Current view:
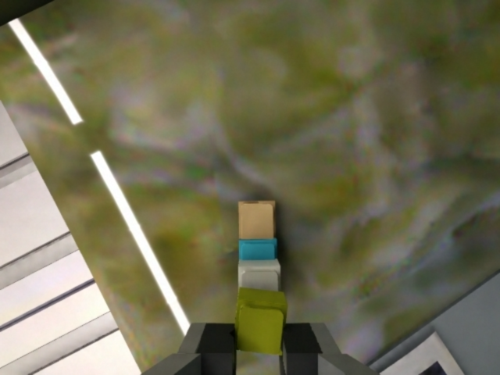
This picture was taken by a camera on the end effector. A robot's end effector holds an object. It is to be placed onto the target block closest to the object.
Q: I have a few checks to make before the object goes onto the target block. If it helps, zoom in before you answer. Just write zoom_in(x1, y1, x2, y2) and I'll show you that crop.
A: zoom_in(190, 220, 330, 360)
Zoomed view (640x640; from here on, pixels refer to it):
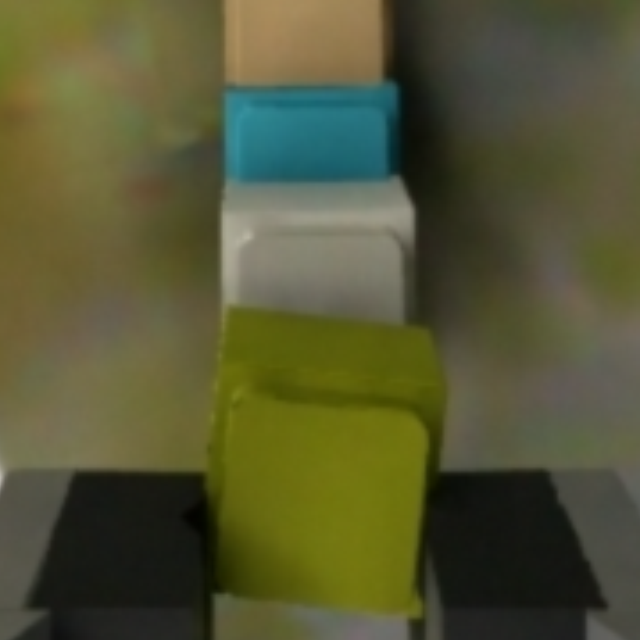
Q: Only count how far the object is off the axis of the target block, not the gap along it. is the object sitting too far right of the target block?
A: no
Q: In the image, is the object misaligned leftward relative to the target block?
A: Yes
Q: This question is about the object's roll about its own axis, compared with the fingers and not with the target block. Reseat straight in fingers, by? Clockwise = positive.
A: -7°
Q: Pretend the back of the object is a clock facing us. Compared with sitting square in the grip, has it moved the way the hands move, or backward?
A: It has moved the way the hands move, 7°.
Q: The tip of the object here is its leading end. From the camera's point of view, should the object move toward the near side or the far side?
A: Toward the near side.
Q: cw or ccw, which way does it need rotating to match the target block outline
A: ccw
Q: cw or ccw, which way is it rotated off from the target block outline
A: cw
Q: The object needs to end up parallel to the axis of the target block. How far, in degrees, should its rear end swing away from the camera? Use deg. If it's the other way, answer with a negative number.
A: 0
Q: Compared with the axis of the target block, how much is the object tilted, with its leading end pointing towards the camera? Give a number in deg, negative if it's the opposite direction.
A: 0
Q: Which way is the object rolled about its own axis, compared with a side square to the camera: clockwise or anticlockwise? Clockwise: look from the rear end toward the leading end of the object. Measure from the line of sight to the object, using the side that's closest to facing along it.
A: clockwise
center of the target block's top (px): (322, 368)
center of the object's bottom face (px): (316, 418)
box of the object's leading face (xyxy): [202, 303, 429, 533]
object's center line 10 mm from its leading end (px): (320, 493)
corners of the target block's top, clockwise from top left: (233, 233), (405, 229), (410, 503), (238, 506)
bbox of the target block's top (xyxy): [233, 229, 410, 506]
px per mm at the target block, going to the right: 12.5
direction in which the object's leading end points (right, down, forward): [0.01, 0.01, 1.00]
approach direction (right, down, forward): [-0.01, 0.01, 1.00]
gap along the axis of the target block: 3 mm
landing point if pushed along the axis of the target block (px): (314, 397)
